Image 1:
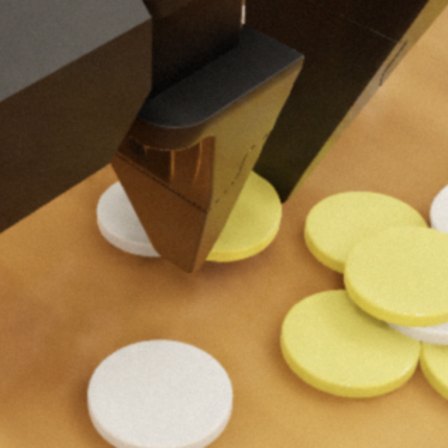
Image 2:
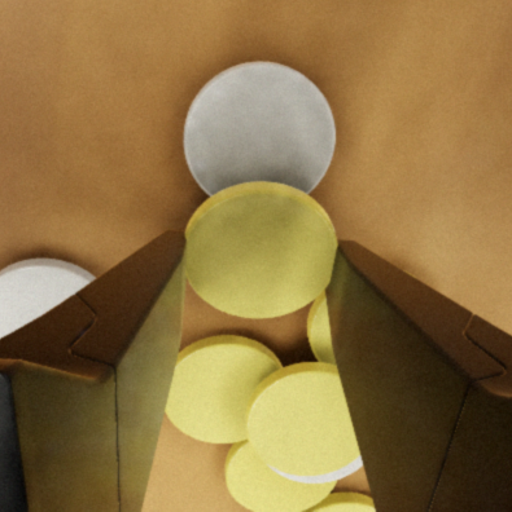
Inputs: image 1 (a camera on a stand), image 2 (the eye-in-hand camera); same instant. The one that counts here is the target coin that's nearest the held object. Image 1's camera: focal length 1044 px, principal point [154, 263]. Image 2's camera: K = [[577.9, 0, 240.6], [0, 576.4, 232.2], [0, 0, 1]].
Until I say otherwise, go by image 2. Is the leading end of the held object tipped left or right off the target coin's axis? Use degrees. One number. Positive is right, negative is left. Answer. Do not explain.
+6
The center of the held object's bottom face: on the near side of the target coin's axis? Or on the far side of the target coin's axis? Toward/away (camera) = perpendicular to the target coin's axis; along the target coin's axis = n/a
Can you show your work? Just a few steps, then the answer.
Image 2: leading end at [259, 248], target coin at [260, 142]
Image 1: leading end at [216, 214], target coin at [156, 207]
Let g be the gap along the axis, d the offset away from image 2's camera, and s the offset to the right in image 2
s ≈ -6.1 mm
In image 2 it looks 17.8 mm out along the axis: 0.28 g + 0.96 d + 0.1 s = 17.8
In image 1 it looks -1.7 mm out along the axis: 0.79 g - 0.24 d + 0.57 s = -1.7
Solving: g = 7.4 mm, d = 17.0 mm
Final answer: Far side
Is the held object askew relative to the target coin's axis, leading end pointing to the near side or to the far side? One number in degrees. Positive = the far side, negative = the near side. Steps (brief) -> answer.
Leading end at [259, 248]
10 mm back along its center line: [261, 280]
If it were straight, that would be at [265, 273]
The difference has a component of 6.1 px to the far side
At about 5.13 px/mm, that's 6.1 / 5.13 = 1.2 mm
Its tail end leans asin(1.2 / 10) = 7° that way, so its leading end points to the near side
Final answer: -7
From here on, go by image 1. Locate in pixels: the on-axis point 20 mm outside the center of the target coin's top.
[156, 136]
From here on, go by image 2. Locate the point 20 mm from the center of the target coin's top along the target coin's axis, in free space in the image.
[274, 176]
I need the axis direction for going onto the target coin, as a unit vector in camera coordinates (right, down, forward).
[-0.08, -0.40, 0.91]
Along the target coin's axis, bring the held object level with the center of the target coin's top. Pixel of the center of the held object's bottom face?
[255, 232]
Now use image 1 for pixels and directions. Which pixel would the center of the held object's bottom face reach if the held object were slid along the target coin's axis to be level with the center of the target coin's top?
[215, 240]
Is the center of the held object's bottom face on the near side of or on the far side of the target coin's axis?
Near side
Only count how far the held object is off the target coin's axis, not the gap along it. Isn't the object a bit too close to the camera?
Yes
